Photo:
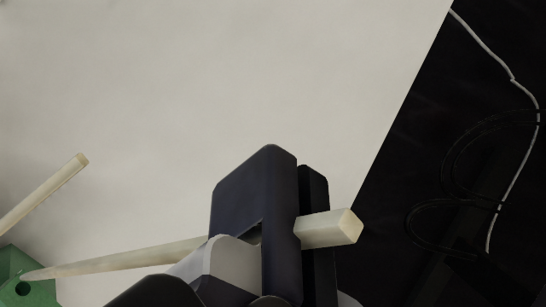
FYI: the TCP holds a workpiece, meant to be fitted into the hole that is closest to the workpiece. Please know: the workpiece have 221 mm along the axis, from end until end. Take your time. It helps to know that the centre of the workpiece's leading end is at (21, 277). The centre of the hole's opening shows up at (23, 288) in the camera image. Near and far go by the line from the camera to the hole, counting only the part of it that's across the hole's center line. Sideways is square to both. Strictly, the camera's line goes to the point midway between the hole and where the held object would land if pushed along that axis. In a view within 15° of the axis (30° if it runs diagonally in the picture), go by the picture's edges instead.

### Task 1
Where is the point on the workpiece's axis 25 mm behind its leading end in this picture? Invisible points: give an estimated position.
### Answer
(36, 275)
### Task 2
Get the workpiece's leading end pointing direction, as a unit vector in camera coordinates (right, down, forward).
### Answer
[-0.60, 0.21, 0.77]
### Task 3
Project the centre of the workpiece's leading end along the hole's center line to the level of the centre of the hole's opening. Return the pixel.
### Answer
(21, 277)
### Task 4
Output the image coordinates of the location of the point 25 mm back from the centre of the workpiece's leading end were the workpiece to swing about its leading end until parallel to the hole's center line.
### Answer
(36, 268)
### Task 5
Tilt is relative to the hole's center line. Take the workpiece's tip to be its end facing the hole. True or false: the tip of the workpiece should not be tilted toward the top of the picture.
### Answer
True
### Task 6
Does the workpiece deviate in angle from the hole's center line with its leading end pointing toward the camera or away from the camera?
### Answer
away
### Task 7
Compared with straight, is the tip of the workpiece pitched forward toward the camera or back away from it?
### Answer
The tip is pitched back away from the camera.
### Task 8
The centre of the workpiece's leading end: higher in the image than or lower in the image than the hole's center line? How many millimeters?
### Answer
higher, 5 mm
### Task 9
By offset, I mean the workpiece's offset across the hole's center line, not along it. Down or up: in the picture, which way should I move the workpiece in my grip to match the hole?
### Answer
down
